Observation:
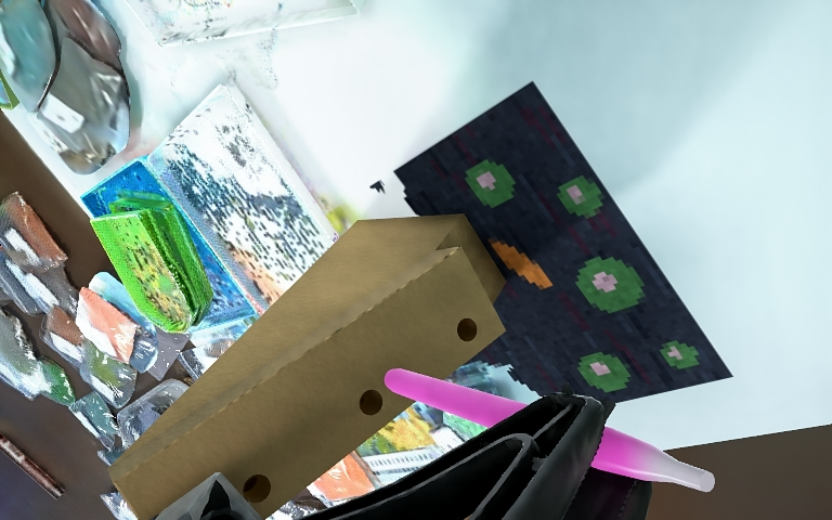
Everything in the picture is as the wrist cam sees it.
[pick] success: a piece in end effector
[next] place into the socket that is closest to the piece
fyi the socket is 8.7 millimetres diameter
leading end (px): (393, 379)
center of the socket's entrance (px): (371, 402)
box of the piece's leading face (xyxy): [383, 368, 403, 390]
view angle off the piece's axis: 22 degrees
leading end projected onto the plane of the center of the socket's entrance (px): (353, 372)

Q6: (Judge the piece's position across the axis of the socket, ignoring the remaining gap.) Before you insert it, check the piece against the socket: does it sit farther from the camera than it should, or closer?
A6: Closer

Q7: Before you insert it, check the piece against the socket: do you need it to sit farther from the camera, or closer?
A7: Farther

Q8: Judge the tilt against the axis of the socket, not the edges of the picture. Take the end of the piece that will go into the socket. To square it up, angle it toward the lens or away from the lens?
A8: Toward the lens

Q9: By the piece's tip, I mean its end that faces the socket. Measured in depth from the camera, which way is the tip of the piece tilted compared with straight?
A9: Away from the camera

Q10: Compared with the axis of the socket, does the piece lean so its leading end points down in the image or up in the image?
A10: up

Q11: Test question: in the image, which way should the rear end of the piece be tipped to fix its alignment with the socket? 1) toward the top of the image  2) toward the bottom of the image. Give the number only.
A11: 1

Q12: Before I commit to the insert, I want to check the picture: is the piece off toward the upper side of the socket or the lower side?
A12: It's off toward the upper side in the picture.
